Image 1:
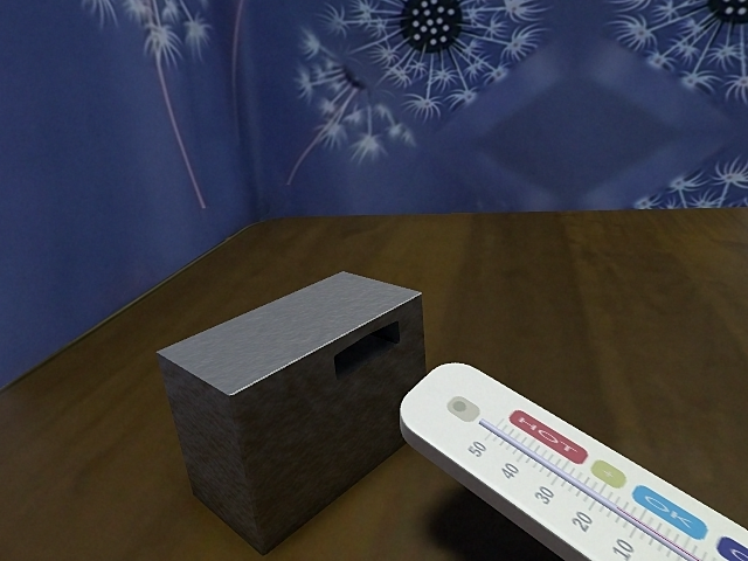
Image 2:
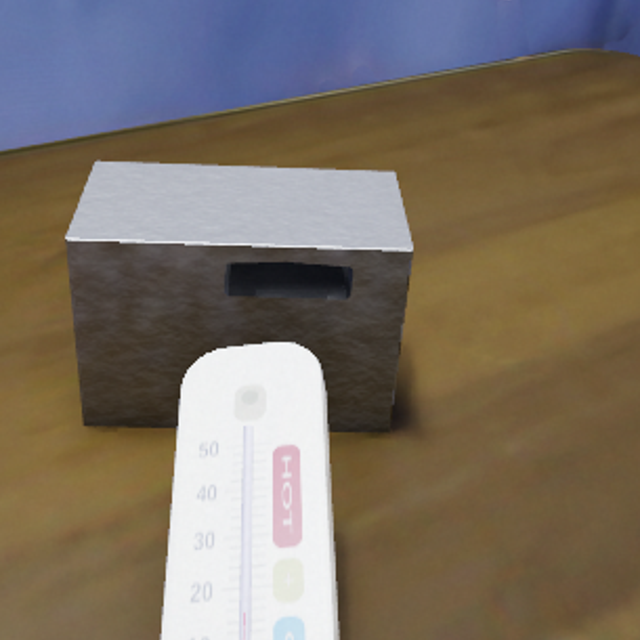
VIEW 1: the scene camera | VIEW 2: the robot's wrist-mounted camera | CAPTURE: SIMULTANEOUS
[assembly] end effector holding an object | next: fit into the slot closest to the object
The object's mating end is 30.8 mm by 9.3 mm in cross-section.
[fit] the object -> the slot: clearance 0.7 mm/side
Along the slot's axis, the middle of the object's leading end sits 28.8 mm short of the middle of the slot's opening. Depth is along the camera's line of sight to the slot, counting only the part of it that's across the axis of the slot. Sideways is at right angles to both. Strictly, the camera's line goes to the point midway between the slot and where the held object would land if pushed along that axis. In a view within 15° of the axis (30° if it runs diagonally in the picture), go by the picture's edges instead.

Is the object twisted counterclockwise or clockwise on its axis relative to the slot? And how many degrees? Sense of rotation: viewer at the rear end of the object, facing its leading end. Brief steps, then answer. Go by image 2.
Across its leading end, its midline runs from (208, 360) to (300, 349)
Matched to the slot, that would run from (207, 354) to (301, 355)
So it's rolled about 11° counterclockwise
Answer: counterclockwise, 11 degrees

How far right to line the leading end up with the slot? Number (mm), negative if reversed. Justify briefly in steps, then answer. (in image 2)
Leading end at (254, 354), slot at (288, 280)
Gap along the axis ≈ 28.8 mm
Pushed straight in, it lands at (256, 285)
Its miss has a component of 31.3 px left
Scale that way ≈ 3.99 px/mm
Offset = 31.3 / 3.99 = 7.8 mm
Answer: +7.8

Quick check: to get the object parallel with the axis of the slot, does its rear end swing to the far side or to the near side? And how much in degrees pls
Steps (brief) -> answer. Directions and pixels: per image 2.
Leading end at (254, 354)
50 mm back along its center line: (251, 565)
If it were straight, that would be at (247, 525)
The difference has a component of 46.4 px to the far side
At about 3.78 px/mm, that's 46.4 / 3.78 = 12.3 mm
Its rear end leans asin(12.3 / 50) = 14° that way, so its leading end points to the near side
Answer: near side, 14 degrees

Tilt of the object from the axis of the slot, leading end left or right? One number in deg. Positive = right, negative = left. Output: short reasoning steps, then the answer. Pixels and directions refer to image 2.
Leading end at (254, 354)
50 mm back along its center line: (251, 565)
If it were straight, that would be at (247, 525)
The difference has a component of 3.4 px right
At about 5.47 px/mm, that's 3.4 / 5.47 = 0.6 mm
Its rear end leans asin(0.6 / 50) = 1° that way, so its leading end points left
Answer: -1

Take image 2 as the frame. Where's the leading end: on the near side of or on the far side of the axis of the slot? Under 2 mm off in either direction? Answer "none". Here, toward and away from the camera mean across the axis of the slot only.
none

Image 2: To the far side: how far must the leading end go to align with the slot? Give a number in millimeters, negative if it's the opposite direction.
-1.6
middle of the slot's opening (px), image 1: (368, 348)
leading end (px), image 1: (419, 389)
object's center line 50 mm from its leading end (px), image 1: (570, 489)
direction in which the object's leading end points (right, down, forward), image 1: [-0.74, -0.41, 0.54]
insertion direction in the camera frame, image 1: [-0.72, -0.19, 0.66]
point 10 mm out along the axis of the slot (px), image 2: (288, 302)
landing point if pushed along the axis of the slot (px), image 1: (353, 362)

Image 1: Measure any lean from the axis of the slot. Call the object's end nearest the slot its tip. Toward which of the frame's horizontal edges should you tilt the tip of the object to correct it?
Toward the bottom edge

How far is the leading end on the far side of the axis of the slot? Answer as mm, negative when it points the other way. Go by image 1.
-4.9

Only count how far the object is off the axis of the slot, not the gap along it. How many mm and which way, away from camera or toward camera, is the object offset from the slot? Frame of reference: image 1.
4.9 mm toward the camera.

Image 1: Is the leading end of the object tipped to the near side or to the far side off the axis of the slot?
near side

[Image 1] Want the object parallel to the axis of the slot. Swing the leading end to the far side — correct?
yes
